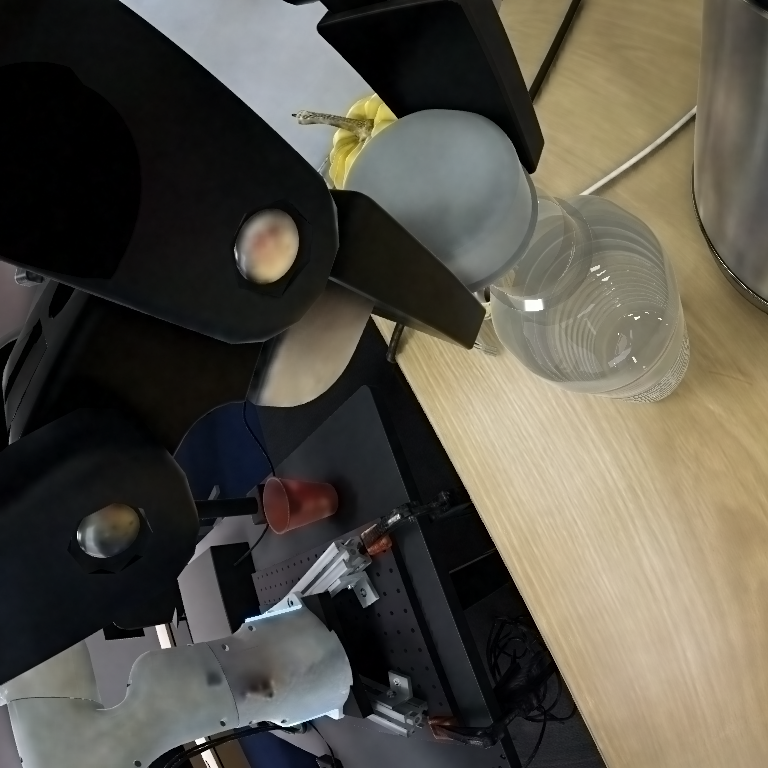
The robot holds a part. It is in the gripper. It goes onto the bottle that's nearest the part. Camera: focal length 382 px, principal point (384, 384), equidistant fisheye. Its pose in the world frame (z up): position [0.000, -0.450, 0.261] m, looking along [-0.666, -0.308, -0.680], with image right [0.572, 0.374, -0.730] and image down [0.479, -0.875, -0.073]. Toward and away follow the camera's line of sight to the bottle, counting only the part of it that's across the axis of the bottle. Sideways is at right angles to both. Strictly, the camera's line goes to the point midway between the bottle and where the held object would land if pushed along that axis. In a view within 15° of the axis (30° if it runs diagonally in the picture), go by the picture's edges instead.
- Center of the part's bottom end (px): (449, 213)
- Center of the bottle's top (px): (526, 245)
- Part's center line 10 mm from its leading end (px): (426, 183)
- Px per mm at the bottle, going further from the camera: 3.5
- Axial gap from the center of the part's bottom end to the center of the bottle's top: 32.4 mm
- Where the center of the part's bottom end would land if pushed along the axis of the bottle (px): (535, 271)
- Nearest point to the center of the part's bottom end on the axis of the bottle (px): (440, 182)
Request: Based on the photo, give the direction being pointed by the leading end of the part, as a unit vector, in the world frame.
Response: [-0.29, -0.15, -0.95]
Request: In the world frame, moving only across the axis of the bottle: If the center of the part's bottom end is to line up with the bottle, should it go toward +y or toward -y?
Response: +y
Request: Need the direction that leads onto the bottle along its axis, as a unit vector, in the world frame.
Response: [0.00, 0.00, -1.00]
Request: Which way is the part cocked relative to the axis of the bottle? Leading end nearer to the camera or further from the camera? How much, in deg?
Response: Further, 14°
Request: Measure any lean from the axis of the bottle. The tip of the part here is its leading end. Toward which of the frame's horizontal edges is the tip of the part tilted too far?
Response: Toward the bottom edge
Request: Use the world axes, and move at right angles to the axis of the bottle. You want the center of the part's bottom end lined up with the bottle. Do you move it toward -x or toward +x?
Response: -x
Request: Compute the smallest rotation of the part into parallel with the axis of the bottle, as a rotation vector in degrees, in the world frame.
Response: [9, -17, 0]
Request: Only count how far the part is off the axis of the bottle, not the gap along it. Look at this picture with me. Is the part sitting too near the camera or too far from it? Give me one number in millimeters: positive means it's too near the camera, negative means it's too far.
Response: +6.3 mm
